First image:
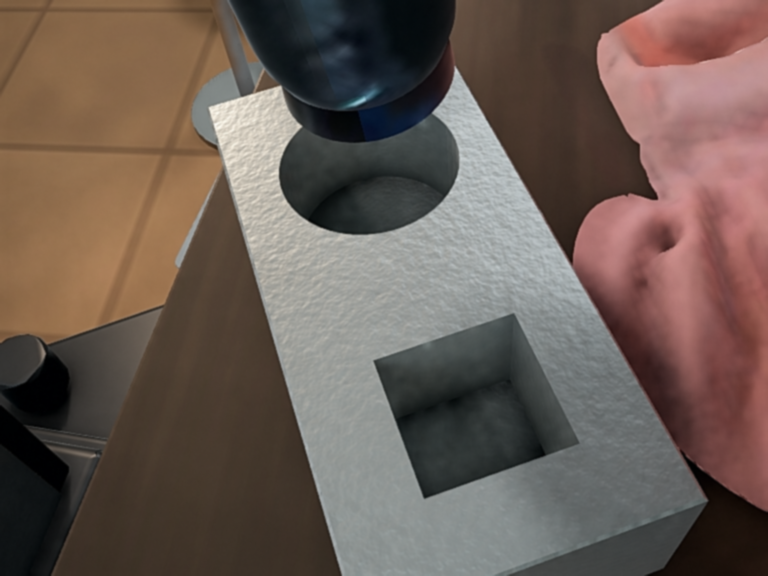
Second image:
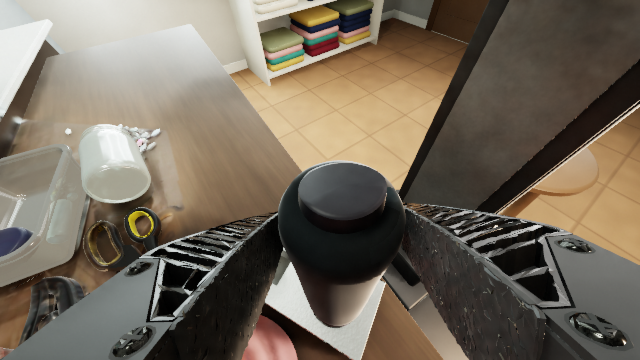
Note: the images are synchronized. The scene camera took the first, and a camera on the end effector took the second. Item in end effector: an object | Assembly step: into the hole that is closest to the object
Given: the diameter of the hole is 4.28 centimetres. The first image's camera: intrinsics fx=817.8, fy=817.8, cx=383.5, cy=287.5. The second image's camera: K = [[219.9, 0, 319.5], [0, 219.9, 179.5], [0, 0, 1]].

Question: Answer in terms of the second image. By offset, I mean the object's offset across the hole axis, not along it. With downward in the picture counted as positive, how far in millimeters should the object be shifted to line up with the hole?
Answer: -4.0 mm

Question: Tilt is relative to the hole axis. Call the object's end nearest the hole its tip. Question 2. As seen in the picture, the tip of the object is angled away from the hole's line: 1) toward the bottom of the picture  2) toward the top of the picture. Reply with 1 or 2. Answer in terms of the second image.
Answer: 1
